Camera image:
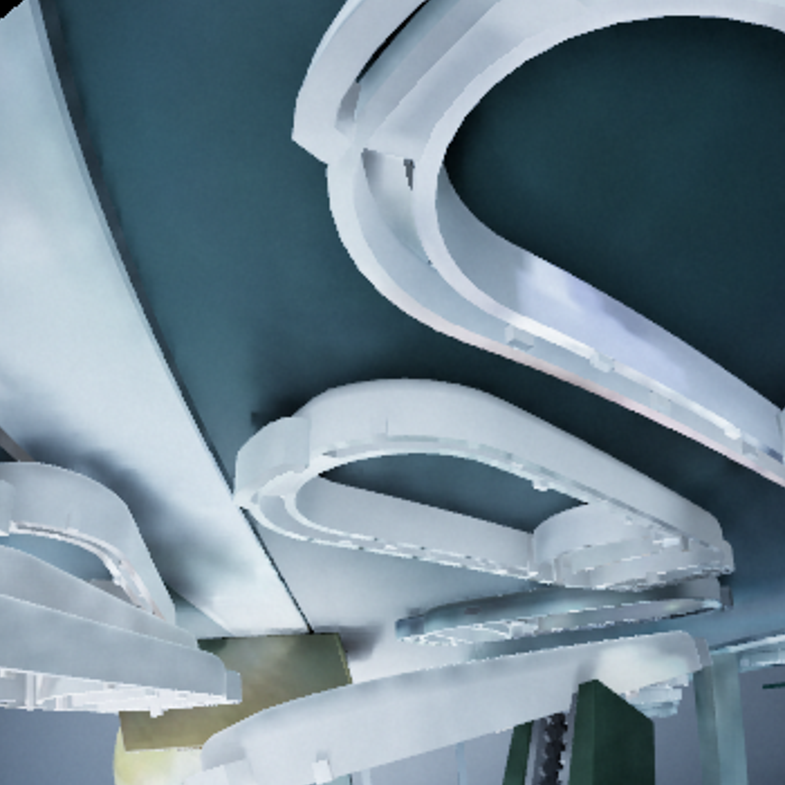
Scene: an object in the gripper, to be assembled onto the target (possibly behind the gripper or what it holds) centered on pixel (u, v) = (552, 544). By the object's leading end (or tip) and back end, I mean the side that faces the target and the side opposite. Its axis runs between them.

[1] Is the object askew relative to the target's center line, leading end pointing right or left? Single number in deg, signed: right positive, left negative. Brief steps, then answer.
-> Leading end at (502, 671)
10 mm back along its center line: (512, 708)
If it were straight, that would be at (505, 709)
The difference has a component of 6.8 px right
At about 3.8 px/mm, that's 6.8 / 3.8 = 1.8 mm
Its back end leans asin(1.8 / 10) = 10° that way, so its leading end points left
So: -10
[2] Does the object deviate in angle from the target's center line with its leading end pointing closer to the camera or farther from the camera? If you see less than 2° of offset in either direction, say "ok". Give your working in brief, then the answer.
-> If it were straight, the object would be seen about 85° from end-on
It's seen about 86° from end-on
Its back end leans 86 - 85 = 1° farther from the camera, so its leading end points closer to the camera
So: ok
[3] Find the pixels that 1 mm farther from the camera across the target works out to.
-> 1.0
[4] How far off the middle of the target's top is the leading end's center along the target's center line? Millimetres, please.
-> 34.6 mm
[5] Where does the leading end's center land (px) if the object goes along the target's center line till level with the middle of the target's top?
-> (492, 545)
